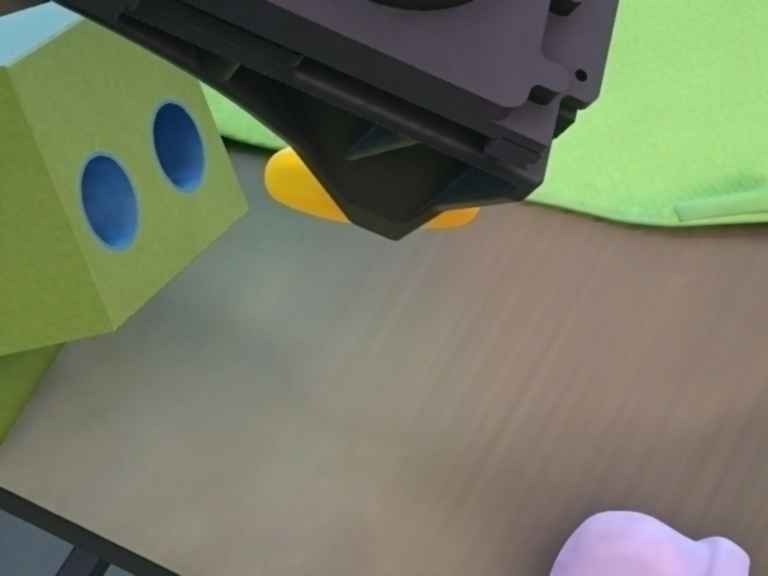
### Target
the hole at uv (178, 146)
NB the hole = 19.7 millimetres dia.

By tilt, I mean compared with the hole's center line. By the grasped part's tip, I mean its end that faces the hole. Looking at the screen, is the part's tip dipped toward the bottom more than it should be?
No

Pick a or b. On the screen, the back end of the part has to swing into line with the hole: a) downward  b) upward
b

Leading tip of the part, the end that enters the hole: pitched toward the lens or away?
Toward the lens

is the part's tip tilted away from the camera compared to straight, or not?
no

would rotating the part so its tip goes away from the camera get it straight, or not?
yes

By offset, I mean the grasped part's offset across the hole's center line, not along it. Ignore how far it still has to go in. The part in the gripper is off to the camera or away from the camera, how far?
Away from the camera, 5 mm.

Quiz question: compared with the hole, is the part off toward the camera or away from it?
Away from it

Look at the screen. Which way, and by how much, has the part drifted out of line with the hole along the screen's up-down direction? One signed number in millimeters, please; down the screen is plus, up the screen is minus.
+11 mm
